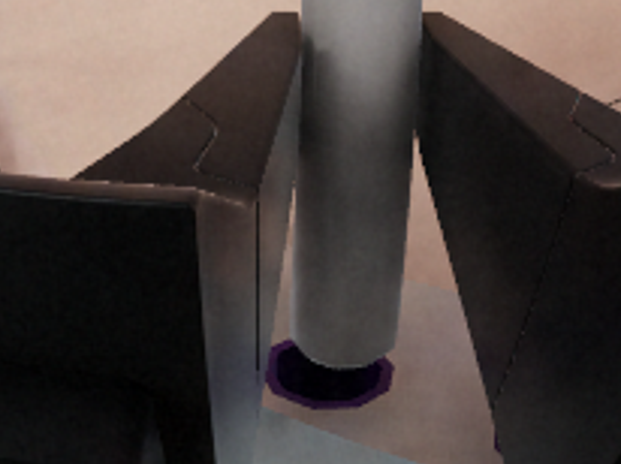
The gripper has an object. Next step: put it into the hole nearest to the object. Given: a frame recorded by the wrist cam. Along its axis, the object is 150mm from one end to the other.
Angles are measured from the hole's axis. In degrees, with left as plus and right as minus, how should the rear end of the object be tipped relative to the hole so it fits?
-1.5°
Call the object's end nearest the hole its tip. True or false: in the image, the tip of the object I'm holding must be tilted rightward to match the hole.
False
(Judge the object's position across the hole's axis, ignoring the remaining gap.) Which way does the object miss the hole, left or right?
right
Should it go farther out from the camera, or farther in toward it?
Farther out from the camera, 2 mm.
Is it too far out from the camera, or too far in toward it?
Too far in toward the camera, 2 mm.
